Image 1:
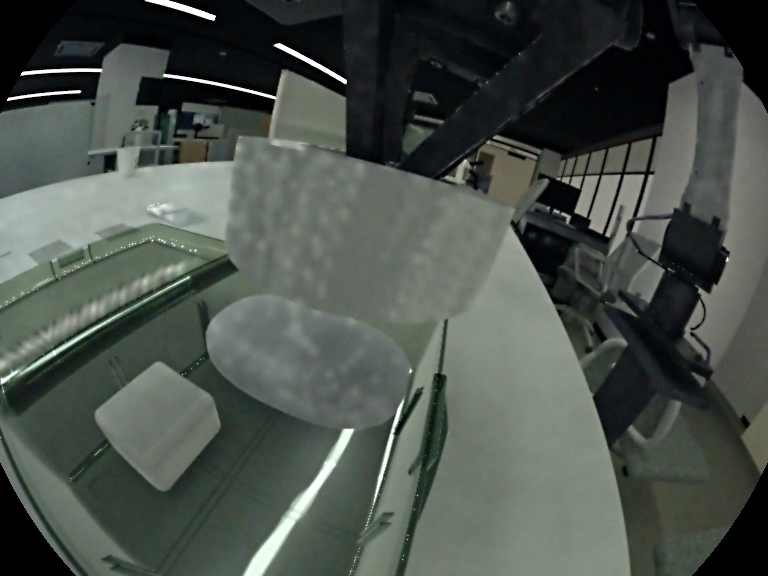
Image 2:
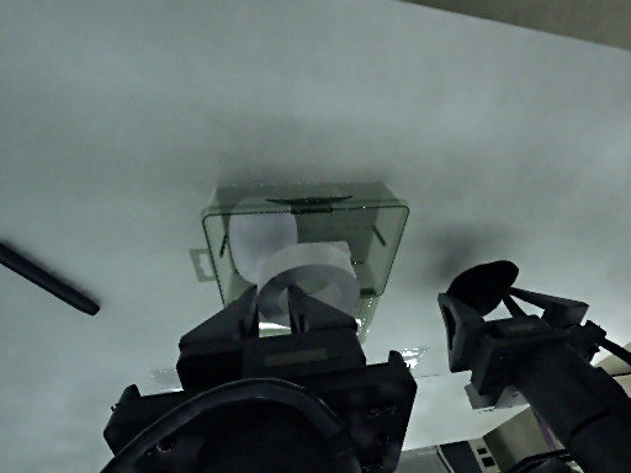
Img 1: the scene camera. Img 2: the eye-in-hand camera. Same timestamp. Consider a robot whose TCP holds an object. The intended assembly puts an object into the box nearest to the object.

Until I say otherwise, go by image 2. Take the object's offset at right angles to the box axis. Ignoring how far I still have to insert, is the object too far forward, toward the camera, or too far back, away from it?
It's too far forward.

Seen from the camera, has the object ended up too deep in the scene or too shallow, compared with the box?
Too shallow

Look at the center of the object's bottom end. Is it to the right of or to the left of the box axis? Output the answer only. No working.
Left

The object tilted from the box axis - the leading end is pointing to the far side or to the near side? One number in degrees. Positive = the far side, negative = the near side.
2.9

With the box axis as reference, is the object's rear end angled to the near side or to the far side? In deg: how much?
2.9° to the near side

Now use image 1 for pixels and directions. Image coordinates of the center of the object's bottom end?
(360, 244)

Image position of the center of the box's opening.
(255, 346)

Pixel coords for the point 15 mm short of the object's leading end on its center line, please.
(376, 186)

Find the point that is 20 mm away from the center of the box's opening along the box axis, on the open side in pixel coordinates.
(255, 289)

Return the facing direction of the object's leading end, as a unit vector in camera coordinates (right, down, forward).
[-0.27, 0.86, 0.43]

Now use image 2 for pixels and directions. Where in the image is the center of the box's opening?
(309, 263)

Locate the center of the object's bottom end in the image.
(306, 276)

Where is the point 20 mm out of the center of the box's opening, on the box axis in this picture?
(312, 280)

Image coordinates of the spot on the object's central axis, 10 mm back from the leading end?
(307, 287)

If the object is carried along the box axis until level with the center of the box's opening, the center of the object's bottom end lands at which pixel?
(300, 243)

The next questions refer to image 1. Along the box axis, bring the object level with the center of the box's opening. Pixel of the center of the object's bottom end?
(339, 360)

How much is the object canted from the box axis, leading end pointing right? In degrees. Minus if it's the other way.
-2.7

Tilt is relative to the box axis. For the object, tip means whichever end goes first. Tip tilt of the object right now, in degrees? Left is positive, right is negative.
+2.7°

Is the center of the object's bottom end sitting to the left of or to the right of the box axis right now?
Right
